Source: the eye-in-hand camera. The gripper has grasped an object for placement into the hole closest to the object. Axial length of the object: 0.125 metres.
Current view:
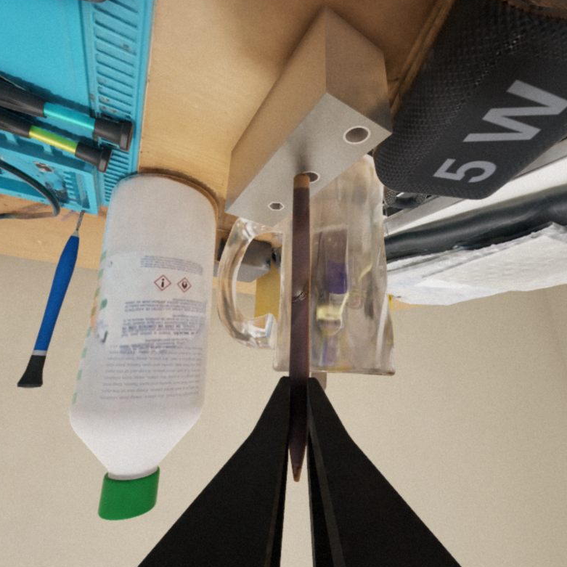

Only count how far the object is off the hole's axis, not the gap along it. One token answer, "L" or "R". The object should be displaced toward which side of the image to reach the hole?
R
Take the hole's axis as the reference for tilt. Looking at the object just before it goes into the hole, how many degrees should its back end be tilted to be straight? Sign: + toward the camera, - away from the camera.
-3°
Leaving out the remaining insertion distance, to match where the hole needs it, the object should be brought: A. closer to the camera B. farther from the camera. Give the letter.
B
